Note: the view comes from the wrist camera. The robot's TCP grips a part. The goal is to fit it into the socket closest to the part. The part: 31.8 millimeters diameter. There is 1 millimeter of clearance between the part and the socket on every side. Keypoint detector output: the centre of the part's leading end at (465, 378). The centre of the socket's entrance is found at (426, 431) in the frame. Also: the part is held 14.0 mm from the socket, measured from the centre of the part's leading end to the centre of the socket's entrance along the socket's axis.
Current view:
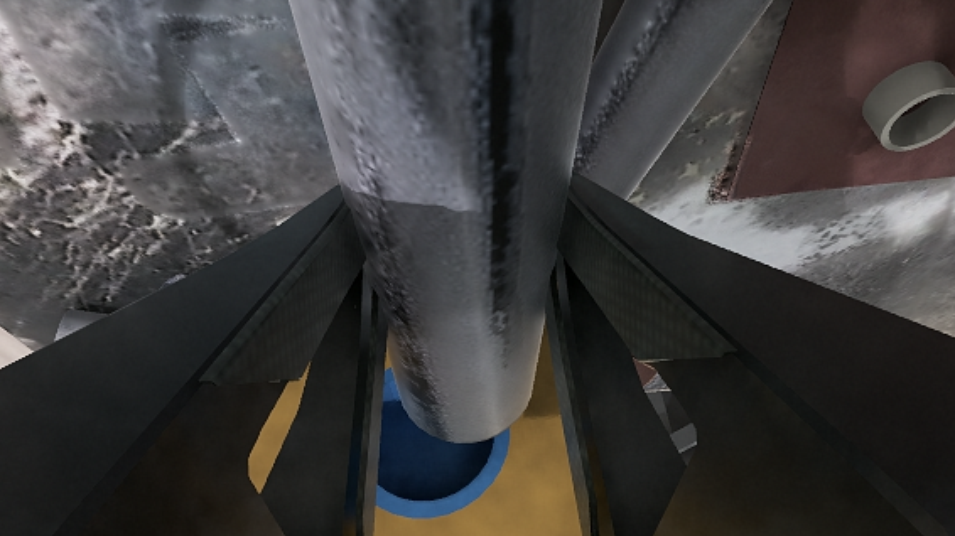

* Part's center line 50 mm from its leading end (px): (460, 245)

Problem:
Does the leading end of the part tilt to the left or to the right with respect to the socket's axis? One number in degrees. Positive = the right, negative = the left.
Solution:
-0.8
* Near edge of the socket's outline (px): (436, 500)
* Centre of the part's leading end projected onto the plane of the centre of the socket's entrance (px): (467, 401)

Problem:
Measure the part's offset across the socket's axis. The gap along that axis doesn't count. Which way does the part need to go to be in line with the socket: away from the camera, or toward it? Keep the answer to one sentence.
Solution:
It needs to go toward the camera.

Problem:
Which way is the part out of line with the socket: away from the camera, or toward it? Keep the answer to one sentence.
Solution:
It is out of line away from the camera.
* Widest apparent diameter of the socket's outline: 139 px
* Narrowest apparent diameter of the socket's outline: 128 px
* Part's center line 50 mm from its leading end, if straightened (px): (455, 246)
